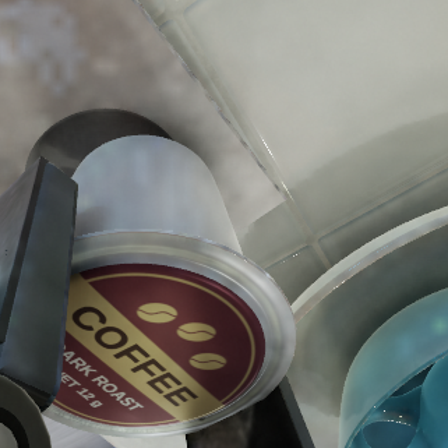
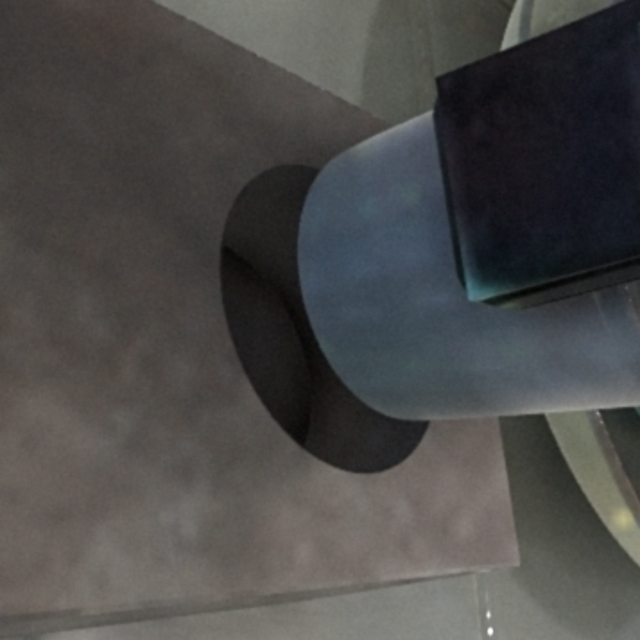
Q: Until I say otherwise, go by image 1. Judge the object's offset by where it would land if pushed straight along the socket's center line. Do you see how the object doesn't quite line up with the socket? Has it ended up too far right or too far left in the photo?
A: It's ended up too far right.
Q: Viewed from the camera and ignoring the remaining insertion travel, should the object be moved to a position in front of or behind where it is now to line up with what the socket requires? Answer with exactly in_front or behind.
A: in_front
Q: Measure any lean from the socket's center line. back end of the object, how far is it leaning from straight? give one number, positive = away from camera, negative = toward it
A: +3°
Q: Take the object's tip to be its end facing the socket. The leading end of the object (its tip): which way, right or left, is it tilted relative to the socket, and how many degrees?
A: Right, 5°
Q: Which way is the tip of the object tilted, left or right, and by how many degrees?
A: Right, 5 degrees
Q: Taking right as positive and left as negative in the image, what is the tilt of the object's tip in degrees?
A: 5°
